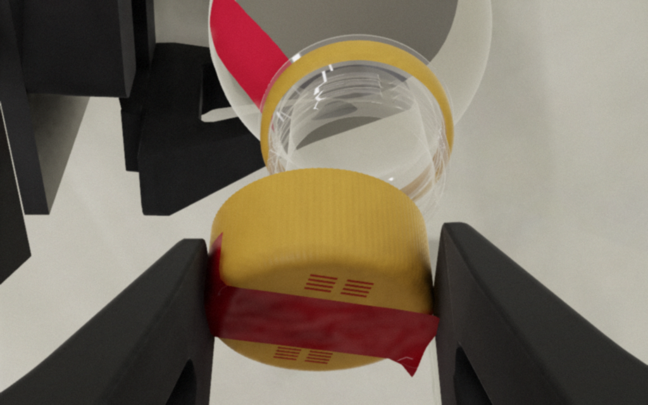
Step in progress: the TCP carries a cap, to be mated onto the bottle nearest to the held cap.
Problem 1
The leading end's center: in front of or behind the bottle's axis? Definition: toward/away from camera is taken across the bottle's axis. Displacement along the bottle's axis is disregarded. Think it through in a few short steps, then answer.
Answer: Leading end at [318, 241], bottle at [359, 184]
Gap along the axis ≈ 8.1 mm
Pushed straight on, it lands at [320, 207]
Its miss has a component of 22.9 px away from the viewer
Scale that way ≈ 5.59 px/mm
Offset = 22.9 / 5.59 = 4.1 mm
Final answer: behind

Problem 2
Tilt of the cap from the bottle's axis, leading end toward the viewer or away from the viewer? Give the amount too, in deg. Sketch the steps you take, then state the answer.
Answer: Leading end at [318, 241]
10 mm back along its center line: [319, 303]
If it were straight, that would be at [317, 291]
The difference has a component of 13.7 px away from the viewer
At about 5.73 px/mm, that's 13.7 / 5.73 = 2.4 mm
Its back end leans asin(2.4 / 10) = 14° that way, so its leading end points toward the viewer
Final answer: 14° toward
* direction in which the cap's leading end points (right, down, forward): [-0.01, -0.76, 0.65]
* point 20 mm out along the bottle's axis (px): [364, 277]
